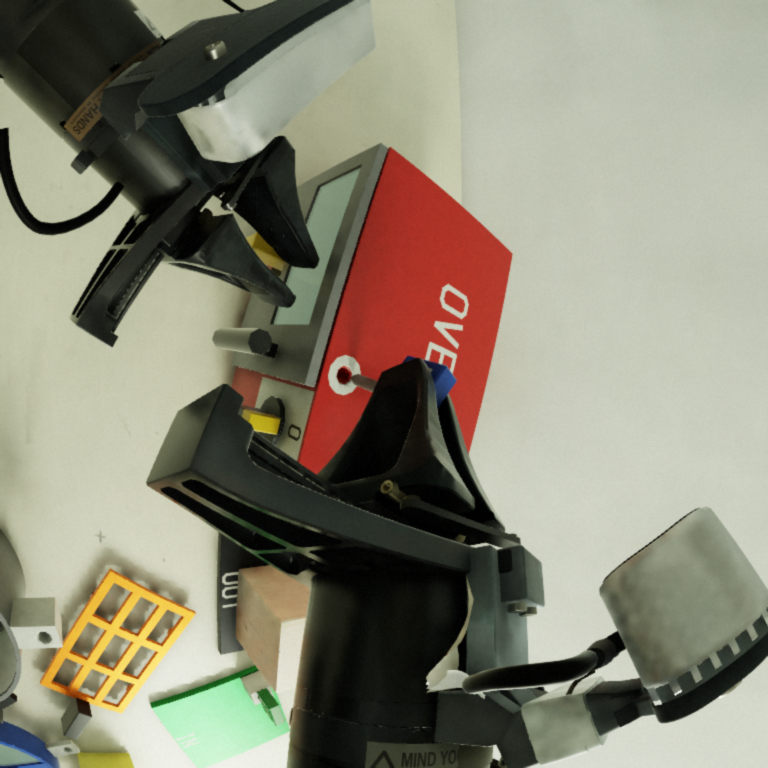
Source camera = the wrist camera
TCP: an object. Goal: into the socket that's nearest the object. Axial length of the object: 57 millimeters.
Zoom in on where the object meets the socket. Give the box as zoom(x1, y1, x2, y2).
zoom(310, 320, 410, 420)
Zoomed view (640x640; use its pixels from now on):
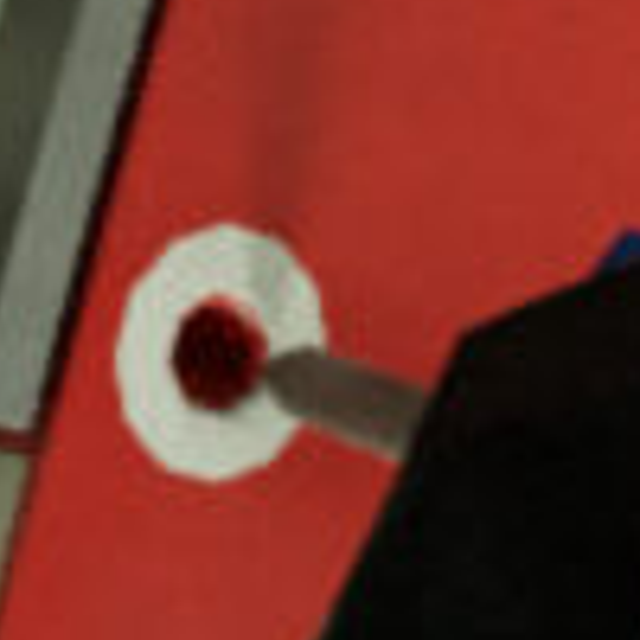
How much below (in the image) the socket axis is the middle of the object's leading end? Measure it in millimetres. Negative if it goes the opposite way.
+0.5
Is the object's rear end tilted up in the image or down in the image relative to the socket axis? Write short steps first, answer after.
Leading end at (270, 369)
10 mm back along its center line: (339, 396)
If it were straight, that would be at (347, 384)
The difference has a component of 13.1 px down in the image
At about 13.02 px/mm, that's 13.1 / 13.02 = 1.0 mm
Its rear end leans asin(1.0 / 10) = 6° that way, so its leading end points up in the image
Final answer: down
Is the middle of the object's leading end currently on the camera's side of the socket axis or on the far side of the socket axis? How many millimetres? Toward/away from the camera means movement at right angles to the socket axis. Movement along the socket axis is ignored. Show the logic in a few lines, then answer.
Leading end at (270, 369), socket at (223, 353)
Gap along the axis ≈ 1.8 mm
Pushed straight in, it lands at (256, 366)
Its miss has a component of 35.3 px away from the camera
Scale that way ≈ 9.99 px/mm
Offset = 35.3 / 9.99 = 3.5 mm
Final answer: far side, 3.5 mm
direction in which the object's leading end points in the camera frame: [-0.60, -0.22, 0.77]
